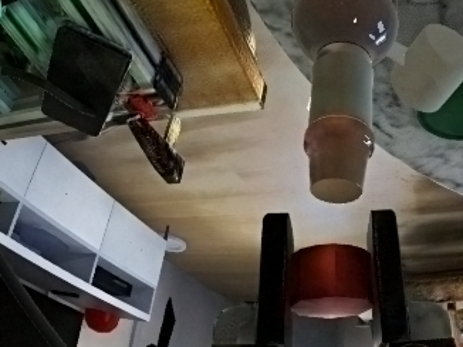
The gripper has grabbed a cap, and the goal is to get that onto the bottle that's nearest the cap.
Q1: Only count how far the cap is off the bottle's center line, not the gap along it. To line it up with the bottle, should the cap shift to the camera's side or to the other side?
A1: the other side
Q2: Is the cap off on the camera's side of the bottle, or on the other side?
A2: the camera's side
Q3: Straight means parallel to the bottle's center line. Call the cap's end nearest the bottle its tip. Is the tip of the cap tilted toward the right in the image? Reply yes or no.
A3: no
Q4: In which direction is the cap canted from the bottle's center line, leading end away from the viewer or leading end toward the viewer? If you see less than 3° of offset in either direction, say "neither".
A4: neither
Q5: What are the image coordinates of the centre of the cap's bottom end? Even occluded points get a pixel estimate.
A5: (330, 260)
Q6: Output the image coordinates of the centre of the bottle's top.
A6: (336, 191)
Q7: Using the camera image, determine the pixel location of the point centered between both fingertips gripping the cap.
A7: (328, 225)
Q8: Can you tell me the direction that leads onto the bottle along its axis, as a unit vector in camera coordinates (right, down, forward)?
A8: [0.09, -0.83, 0.56]
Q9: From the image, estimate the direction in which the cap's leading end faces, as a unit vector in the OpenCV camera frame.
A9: [0.00, -0.82, 0.58]
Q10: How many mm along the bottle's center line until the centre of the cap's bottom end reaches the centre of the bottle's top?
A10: 28.8 mm
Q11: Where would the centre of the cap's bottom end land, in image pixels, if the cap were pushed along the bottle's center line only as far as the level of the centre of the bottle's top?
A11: (336, 175)
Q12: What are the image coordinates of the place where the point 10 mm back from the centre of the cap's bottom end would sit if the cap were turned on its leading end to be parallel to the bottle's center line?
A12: (327, 292)
